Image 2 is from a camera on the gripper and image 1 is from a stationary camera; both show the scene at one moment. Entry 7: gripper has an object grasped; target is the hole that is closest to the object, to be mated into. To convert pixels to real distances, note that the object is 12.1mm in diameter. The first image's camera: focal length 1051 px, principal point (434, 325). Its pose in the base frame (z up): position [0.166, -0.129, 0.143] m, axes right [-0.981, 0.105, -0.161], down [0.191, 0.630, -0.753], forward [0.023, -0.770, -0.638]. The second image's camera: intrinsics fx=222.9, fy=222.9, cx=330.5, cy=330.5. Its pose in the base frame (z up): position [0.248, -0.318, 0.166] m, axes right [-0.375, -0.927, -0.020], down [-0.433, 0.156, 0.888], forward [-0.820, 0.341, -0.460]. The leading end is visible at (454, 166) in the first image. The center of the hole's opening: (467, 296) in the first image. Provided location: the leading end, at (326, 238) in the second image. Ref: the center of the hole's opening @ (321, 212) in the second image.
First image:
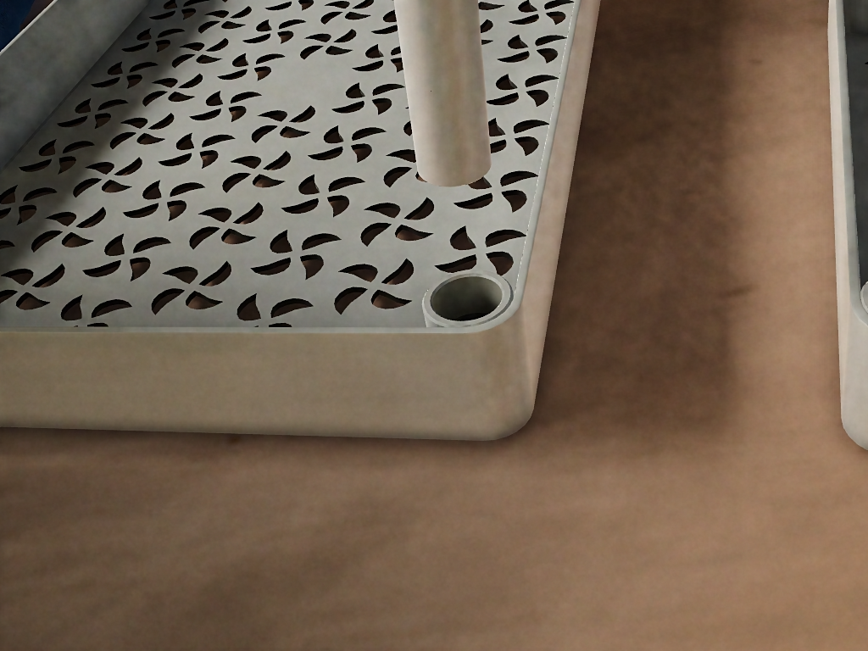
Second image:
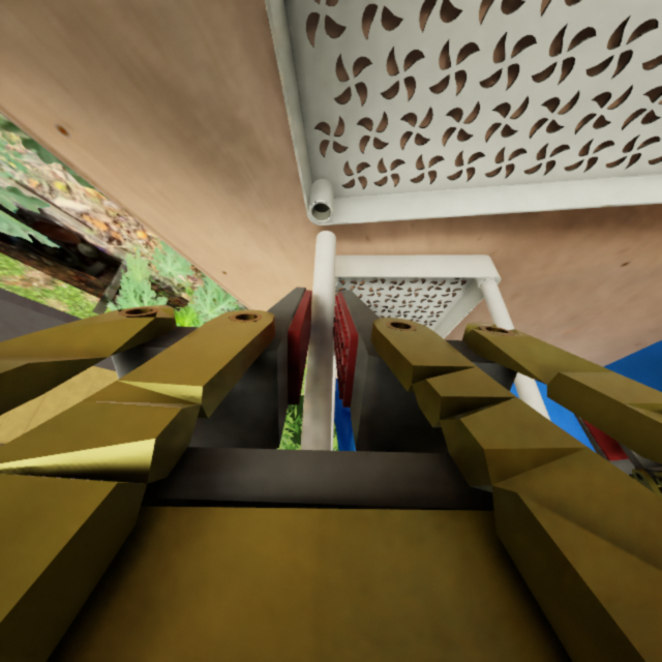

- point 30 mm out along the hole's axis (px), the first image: (440, 149)
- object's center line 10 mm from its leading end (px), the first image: (448, 113)
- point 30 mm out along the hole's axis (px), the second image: (319, 244)
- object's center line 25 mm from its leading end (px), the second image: (324, 270)
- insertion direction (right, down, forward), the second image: [0.02, -0.89, 0.46]
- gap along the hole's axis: 24 mm
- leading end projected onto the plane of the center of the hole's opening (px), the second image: (327, 213)
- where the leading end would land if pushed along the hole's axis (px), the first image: (474, 282)
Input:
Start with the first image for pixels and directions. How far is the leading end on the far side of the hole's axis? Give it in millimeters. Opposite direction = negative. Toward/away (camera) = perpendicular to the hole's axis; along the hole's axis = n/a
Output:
4
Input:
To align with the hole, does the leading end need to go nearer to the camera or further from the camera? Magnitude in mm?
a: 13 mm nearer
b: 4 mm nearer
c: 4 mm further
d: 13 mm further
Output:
b
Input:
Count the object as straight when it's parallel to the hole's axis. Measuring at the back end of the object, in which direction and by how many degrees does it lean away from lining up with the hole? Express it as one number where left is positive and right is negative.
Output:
-3°
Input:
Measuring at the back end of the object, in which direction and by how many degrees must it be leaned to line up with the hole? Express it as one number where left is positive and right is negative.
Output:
+3°
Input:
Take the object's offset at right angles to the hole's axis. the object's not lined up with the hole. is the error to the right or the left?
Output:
to the right
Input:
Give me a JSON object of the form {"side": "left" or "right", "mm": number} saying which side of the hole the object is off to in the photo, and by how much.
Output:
{"side": "right", "mm": 2}
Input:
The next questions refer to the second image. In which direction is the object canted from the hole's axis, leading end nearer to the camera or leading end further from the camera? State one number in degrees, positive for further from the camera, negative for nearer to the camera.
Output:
-3
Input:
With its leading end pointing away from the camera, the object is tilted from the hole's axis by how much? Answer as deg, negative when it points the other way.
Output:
-3
